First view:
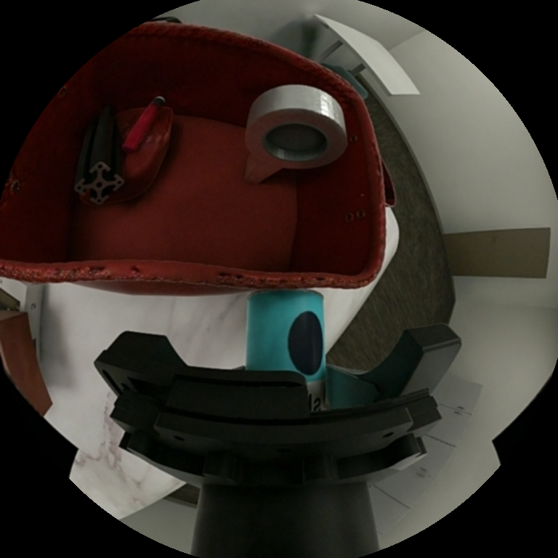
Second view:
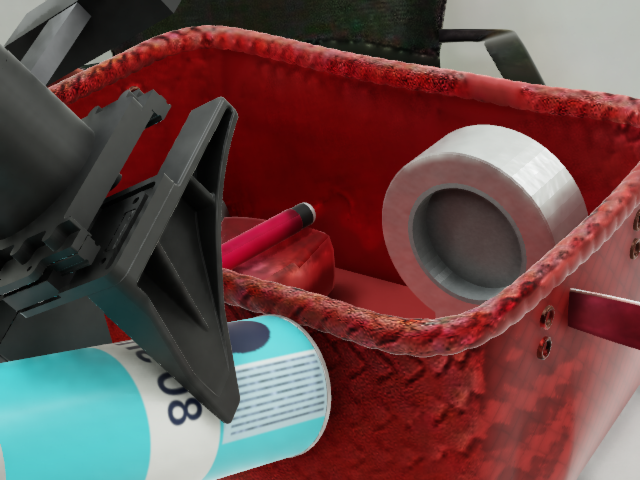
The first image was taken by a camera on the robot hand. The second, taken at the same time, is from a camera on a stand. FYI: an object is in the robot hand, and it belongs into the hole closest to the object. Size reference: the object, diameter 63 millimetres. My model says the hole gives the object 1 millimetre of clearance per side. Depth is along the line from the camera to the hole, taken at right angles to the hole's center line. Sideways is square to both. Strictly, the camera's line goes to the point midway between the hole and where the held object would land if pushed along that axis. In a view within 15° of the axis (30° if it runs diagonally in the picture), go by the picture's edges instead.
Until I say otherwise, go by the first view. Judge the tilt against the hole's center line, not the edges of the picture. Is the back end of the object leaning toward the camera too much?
Yes
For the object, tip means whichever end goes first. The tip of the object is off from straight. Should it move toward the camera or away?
toward
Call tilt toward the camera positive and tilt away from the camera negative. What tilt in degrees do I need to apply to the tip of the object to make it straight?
+21°
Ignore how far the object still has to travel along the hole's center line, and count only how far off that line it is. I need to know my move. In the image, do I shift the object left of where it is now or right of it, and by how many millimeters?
Right of it, 4 mm
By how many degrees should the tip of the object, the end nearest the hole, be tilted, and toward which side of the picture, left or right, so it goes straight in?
3° to the right
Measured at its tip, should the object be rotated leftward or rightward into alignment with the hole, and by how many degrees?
Rightward, 3°
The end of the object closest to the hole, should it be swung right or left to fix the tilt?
It should be swung right.
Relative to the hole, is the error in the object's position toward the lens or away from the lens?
Toward the lens
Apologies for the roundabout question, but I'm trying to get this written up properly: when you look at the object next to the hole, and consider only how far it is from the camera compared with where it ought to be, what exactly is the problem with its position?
It's too close to the camera
